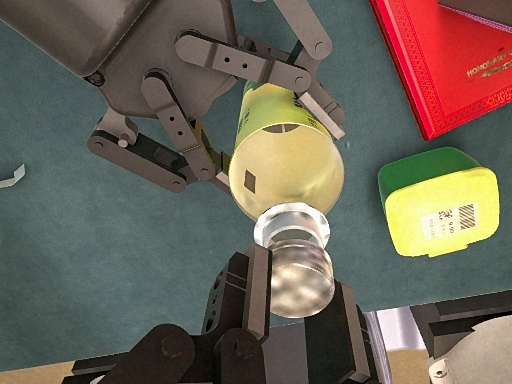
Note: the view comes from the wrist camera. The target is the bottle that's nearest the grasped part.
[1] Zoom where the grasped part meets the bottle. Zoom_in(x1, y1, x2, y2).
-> zoom_in(250, 210, 360, 320)
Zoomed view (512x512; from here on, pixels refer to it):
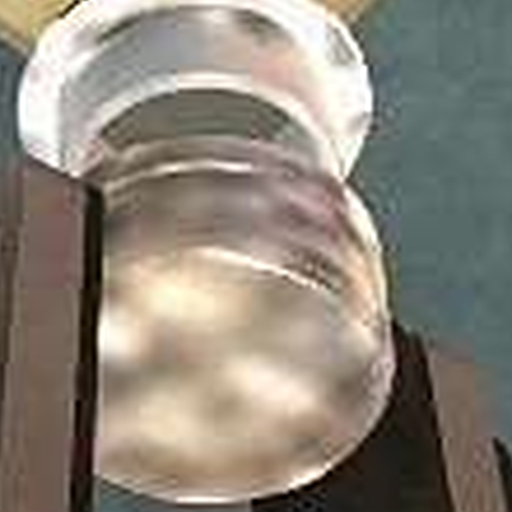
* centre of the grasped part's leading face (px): [204, 271]
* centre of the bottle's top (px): [200, 192]
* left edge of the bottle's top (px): [56, 205]
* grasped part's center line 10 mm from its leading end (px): [210, 362]
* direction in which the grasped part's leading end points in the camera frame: [0.04, -0.52, 0.85]
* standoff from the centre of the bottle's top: 11.8 mm
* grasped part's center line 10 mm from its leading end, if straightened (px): [213, 361]
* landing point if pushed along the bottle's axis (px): [194, 177]

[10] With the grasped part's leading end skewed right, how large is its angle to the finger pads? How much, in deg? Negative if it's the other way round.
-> 0

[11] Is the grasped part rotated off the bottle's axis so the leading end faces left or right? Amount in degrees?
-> right, 1°

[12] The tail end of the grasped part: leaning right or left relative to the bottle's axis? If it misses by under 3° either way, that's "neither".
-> neither

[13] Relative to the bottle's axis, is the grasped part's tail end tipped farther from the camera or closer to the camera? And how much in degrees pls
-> 0°

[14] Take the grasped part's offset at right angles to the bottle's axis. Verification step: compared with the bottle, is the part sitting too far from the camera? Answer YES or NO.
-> NO

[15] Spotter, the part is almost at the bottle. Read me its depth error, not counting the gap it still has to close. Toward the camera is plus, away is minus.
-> +1.7 mm
